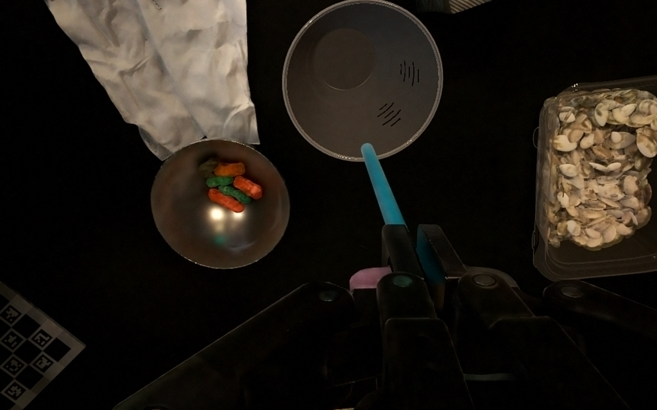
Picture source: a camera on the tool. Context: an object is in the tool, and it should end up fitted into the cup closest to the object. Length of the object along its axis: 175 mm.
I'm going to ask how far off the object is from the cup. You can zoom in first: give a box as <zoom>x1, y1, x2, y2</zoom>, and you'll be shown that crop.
<zoom>190, 0, 590, 400</zoom>
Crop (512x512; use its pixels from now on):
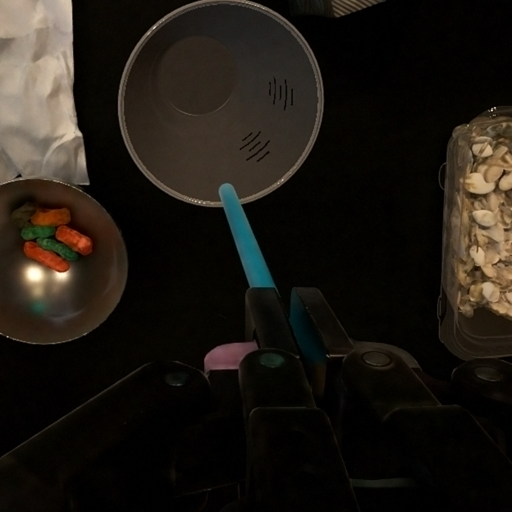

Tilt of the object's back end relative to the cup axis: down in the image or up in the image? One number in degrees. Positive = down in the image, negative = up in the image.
1

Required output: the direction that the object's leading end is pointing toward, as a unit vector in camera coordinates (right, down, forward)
[-0.03, -0.36, 0.93]

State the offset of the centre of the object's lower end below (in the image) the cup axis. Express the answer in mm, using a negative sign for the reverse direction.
32.7

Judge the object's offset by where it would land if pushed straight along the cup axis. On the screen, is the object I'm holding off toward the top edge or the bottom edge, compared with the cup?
bottom

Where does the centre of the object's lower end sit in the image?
x=226, y=190

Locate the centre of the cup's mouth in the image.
x=221, y=108

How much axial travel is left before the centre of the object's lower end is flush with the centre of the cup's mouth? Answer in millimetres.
Hard to tell from nearly end-on: probably 2 to 35 mm. A side view would help.

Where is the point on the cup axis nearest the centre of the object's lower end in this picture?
x=227, y=116

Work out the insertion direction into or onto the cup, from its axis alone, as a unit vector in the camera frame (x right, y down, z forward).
[-0.03, -0.34, 0.94]

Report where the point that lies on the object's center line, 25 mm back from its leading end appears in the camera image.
x=232, y=205

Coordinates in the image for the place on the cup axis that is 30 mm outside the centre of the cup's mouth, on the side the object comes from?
x=227, y=116

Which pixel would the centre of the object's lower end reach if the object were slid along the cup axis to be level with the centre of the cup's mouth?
x=220, y=175
